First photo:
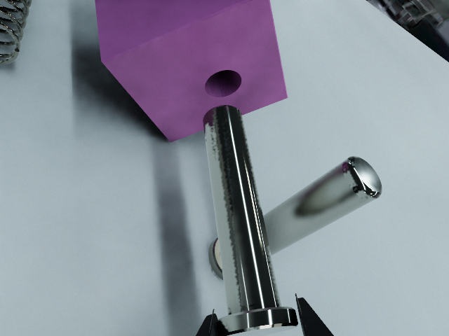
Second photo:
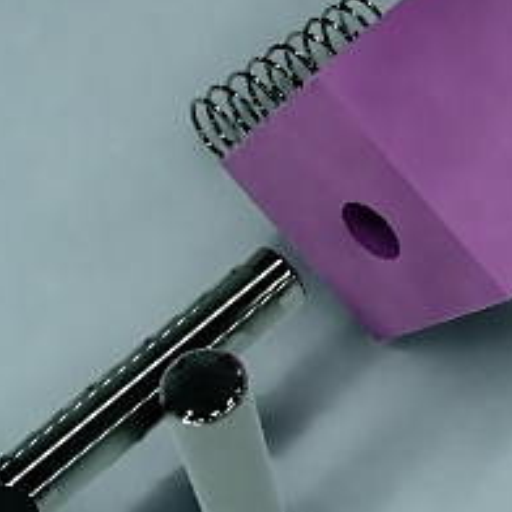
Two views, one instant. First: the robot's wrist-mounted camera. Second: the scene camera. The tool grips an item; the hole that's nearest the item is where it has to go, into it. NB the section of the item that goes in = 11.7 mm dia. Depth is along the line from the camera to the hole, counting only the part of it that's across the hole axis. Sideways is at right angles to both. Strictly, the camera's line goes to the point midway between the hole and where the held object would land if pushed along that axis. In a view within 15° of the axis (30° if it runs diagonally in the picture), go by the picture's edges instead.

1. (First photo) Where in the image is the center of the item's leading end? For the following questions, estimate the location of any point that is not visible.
[222, 116]

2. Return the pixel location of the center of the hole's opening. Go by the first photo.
[223, 84]

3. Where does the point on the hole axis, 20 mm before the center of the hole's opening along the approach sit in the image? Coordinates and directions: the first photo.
[239, 132]

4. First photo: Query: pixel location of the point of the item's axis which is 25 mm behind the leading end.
[234, 191]

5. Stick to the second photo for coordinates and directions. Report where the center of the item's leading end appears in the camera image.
[284, 271]

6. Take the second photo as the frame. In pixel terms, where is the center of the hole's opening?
[370, 231]

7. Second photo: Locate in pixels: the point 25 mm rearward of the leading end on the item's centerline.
[168, 368]

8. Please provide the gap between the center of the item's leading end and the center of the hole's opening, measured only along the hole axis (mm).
16 mm

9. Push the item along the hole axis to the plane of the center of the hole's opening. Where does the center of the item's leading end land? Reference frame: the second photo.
[344, 213]

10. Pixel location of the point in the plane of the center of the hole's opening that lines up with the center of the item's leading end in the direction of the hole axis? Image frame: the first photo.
[210, 78]

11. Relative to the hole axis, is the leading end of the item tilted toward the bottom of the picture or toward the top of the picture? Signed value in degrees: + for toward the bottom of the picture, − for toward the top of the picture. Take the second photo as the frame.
+4

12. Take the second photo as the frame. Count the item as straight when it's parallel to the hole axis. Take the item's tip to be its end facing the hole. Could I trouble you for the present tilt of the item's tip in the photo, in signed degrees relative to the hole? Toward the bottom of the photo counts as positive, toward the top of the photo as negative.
+4°

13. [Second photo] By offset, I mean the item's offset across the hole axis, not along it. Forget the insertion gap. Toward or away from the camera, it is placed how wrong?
Too far away from the camera

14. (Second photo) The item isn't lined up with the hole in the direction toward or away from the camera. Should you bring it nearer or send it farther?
Nearer

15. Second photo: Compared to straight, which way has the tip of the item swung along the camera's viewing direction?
Toward the camera

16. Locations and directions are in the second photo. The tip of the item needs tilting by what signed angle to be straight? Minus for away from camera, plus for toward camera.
-5°

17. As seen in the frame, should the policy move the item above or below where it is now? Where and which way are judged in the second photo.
Below

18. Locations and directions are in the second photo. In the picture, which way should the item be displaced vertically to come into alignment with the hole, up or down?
Down

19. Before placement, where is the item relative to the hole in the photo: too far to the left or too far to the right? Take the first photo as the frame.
It's too far to the left.

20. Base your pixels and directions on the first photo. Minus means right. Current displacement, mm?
3 mm

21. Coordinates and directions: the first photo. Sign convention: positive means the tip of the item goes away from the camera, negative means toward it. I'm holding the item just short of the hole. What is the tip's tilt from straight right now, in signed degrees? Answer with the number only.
3

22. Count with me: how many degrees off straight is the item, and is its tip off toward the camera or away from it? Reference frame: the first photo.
3 degrees, away from the camera.
